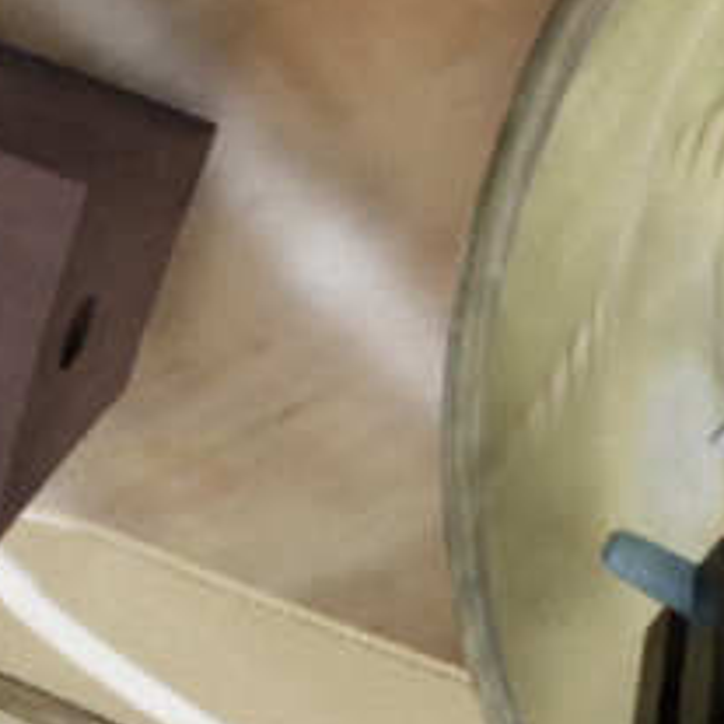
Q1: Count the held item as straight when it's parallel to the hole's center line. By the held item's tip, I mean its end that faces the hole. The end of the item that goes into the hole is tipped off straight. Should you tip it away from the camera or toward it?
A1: toward

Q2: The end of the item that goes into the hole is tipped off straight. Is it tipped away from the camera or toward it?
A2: away

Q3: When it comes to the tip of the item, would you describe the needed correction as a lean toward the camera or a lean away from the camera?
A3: Toward

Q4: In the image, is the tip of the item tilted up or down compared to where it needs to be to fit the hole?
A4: up

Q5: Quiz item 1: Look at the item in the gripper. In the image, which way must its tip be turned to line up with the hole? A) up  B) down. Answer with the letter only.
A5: B

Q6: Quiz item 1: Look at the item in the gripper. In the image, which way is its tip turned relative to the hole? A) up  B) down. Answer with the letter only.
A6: A
